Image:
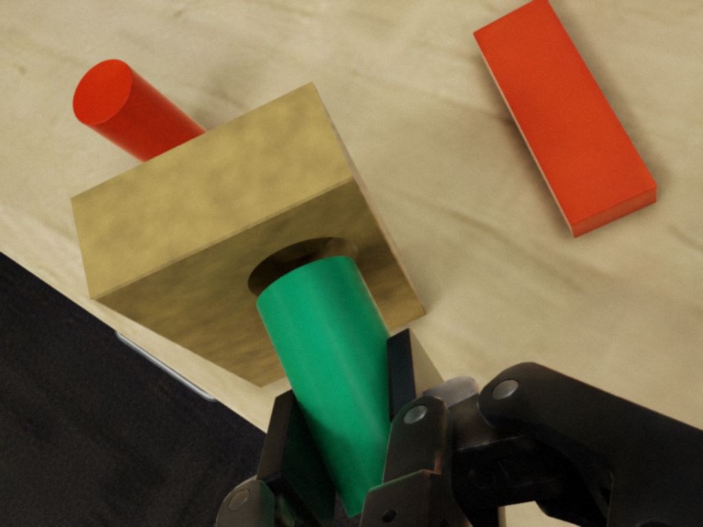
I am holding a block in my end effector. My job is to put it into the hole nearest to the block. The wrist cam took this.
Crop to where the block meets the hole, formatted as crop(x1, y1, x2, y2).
crop(90, 100, 490, 500)
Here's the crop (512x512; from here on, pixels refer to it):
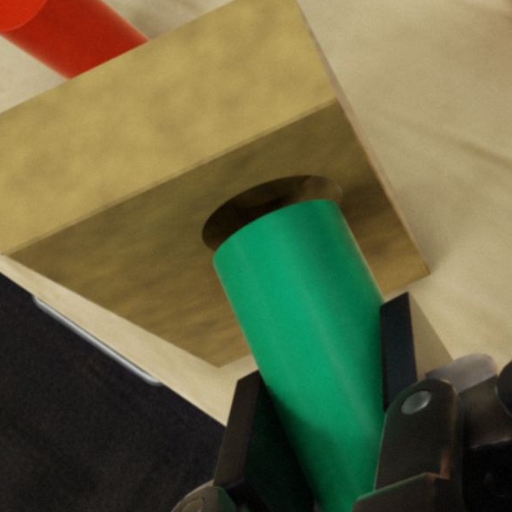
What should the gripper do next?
Tilt the block's rear end 4.9° to the left and 6.9° toward the viewer, pivoting on its leading end. Then push it straight in.
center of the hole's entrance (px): [273, 217]
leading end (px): [276, 234]
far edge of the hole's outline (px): [283, 246]
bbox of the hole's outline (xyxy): [202, 175, 342, 254]
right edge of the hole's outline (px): [342, 192]
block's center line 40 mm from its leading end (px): [356, 407]
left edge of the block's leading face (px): [212, 263]
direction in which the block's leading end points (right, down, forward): [-0.42, -0.85, 0.32]
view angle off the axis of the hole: 63.4°
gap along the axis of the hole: 4 mm
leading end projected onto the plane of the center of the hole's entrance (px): [270, 218]
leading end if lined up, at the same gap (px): [279, 233]
